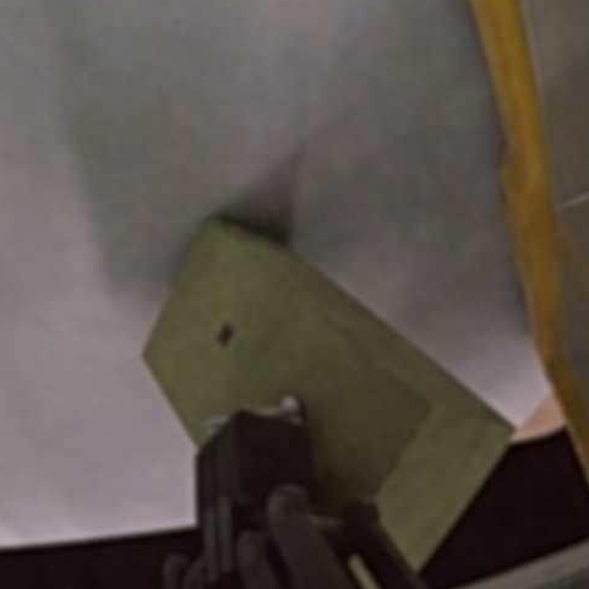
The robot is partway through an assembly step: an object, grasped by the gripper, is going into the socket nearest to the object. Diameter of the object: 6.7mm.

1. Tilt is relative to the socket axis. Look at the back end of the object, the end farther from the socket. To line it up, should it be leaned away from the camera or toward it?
Away

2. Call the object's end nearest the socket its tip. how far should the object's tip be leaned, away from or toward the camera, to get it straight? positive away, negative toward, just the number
-4°

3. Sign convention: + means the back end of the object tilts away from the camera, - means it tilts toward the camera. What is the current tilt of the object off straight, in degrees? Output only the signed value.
-4

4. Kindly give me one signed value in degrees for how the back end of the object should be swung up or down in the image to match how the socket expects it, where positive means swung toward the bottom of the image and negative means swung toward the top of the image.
-16°

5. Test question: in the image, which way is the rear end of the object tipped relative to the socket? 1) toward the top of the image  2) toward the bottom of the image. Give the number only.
2

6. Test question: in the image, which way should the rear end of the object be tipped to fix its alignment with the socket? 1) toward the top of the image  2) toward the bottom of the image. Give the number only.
1

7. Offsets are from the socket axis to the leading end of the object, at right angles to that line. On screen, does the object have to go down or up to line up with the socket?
Down

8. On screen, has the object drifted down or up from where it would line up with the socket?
Up

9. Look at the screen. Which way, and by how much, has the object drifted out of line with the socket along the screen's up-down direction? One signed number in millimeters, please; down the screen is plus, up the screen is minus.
-0.7 mm

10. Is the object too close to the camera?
Yes.

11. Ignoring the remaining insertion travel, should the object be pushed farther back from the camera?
Yes.
